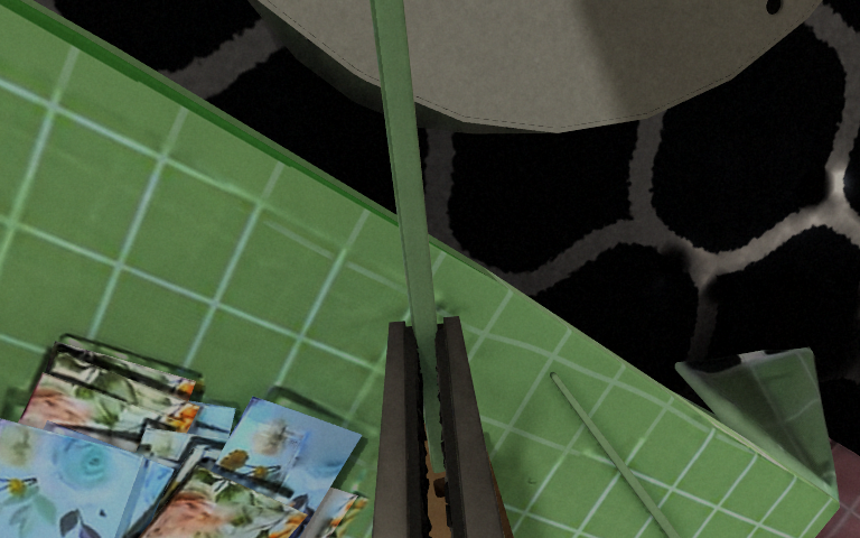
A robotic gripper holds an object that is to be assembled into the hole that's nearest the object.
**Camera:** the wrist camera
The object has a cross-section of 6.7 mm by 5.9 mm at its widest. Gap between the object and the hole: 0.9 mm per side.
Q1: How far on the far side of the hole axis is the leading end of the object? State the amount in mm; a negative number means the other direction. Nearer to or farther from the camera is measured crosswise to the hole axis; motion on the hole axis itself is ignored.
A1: -2.8

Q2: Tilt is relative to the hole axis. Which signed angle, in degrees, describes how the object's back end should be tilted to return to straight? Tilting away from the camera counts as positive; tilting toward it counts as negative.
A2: -2°

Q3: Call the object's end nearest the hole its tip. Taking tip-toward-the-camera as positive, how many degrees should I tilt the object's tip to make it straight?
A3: -2 degrees

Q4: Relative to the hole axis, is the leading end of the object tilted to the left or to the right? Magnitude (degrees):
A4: Right, 1 deg

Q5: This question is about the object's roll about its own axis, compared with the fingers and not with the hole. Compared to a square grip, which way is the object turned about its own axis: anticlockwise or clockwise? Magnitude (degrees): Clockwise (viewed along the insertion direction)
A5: Anticlockwise, 11 deg

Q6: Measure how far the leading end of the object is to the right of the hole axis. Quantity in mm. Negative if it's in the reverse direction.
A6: -0.6

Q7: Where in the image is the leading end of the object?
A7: x=440, y=465

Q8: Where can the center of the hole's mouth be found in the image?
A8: x=444, y=486

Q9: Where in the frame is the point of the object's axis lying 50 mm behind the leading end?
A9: x=432, y=393

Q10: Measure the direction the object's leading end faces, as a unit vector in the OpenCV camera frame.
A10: [0.06, 0.71, 0.70]

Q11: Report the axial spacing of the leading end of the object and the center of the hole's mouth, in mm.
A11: 31.2 mm

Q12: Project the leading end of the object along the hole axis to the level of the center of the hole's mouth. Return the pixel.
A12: x=443, y=493

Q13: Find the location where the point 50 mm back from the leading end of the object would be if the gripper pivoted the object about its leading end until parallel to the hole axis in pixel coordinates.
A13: x=434, y=399

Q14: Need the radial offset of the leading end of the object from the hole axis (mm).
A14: 2.8 mm
